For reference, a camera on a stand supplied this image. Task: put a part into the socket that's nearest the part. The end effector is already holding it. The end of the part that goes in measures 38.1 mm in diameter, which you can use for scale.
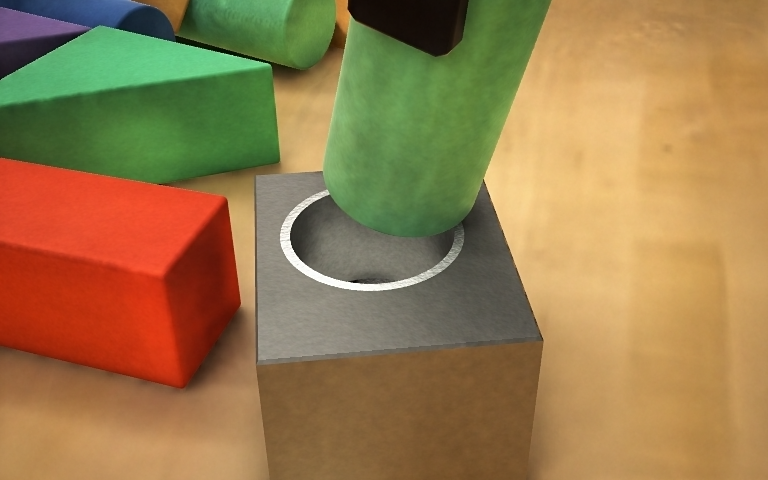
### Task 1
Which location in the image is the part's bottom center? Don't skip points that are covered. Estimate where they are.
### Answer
[399, 178]
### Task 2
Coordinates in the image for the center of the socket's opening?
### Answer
[372, 232]
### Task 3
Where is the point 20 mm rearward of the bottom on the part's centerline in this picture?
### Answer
[416, 119]
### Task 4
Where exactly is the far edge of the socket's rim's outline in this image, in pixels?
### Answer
[372, 186]
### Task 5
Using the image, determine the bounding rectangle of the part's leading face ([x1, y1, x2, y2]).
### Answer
[322, 123, 475, 239]
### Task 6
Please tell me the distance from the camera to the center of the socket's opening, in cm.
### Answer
22.2 cm
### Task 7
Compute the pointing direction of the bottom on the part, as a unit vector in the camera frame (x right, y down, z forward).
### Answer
[-0.18, 0.62, 0.76]
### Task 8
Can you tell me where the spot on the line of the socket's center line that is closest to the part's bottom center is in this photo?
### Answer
[371, 207]
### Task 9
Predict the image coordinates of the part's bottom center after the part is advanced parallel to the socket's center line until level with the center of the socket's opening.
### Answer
[399, 202]
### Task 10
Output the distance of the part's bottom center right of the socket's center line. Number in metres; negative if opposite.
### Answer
0.0067
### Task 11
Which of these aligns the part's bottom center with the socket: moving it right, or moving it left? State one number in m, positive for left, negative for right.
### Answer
0.0067
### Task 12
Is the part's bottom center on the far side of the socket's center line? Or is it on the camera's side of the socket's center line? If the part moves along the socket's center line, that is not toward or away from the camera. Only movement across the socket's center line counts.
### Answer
far side
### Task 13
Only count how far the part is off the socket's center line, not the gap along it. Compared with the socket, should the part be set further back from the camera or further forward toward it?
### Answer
Further forward
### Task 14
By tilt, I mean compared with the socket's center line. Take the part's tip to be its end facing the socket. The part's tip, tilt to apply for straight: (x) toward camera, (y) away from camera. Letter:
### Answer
x
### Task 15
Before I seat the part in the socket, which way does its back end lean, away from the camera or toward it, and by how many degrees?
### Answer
Toward the camera, by 14 degrees.
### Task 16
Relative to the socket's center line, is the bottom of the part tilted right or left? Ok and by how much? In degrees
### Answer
11 degrees left
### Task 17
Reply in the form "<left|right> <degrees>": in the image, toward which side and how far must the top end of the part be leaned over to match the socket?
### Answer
left 11
